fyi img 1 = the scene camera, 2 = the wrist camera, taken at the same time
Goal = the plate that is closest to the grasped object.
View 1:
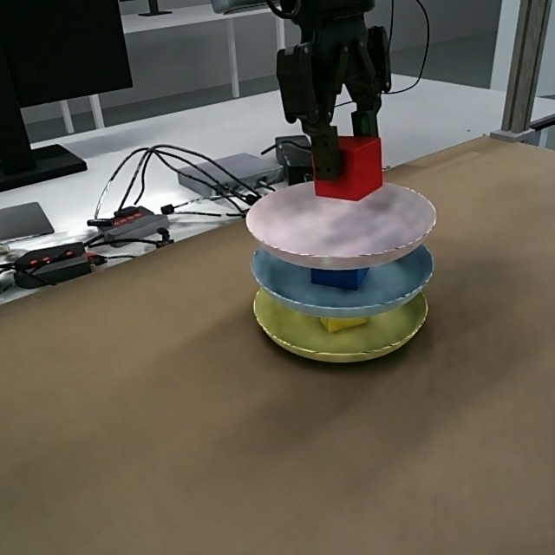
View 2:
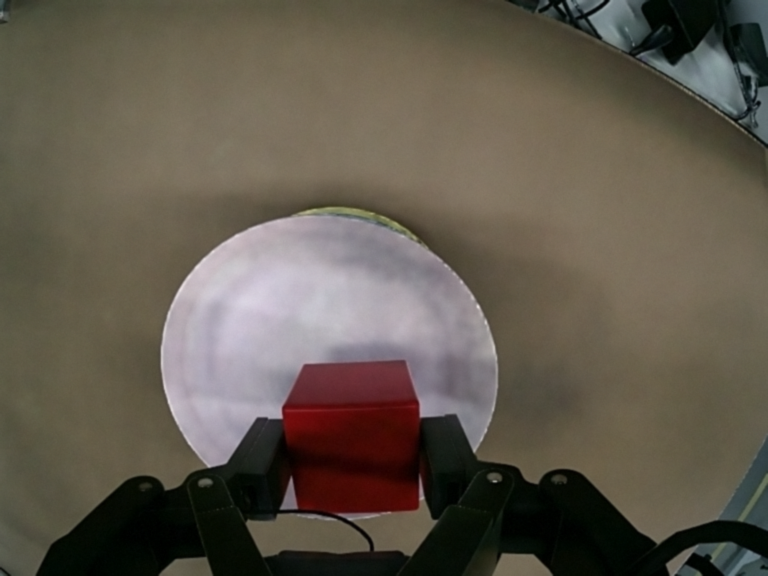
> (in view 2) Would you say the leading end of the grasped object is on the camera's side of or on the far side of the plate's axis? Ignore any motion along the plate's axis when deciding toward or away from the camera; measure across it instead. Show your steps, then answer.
View 2: leading end at (357, 409), plate at (321, 394)
View 1: leading end at (349, 191), plate at (338, 213)
Let g be the gap along the axis, d the offset away from view 2's camera, and s the offset to the right in view 2
s ≈ 18.9 mm
In view 2 it looks 2.8 mm out along the axis: 0.5 g + 0.86 d - 0.08 s = 2.8
In view 1 it looks 21.1 mm out along the axis: 0.91 g - 0.29 d + 0.29 s = 21.1
Solving: g = 15.8 mm, d = -4.2 mm
=> Camera's side

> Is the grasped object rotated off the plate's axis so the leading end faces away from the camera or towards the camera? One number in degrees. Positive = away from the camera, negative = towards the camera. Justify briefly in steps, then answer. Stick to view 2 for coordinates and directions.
If it were straight, the grasped object would be seen about 31° from end-on
It's seen about 25° from end-on
Its tail end leans 31 - 25 = 6° towards the camera, so its leading end points away from the camera
=> 6
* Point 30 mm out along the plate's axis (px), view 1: (338, 184)
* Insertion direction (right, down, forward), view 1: [0.05, 0.86, 0.51]
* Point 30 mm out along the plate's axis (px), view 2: (313, 426)
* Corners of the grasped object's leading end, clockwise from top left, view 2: (302, 362), (406, 358), (408, 450), (312, 453)
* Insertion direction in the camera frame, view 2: [-0.03, -0.24, 0.97]
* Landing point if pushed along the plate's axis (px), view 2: (358, 393)
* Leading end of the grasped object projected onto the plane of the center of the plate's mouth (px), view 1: (349, 206)
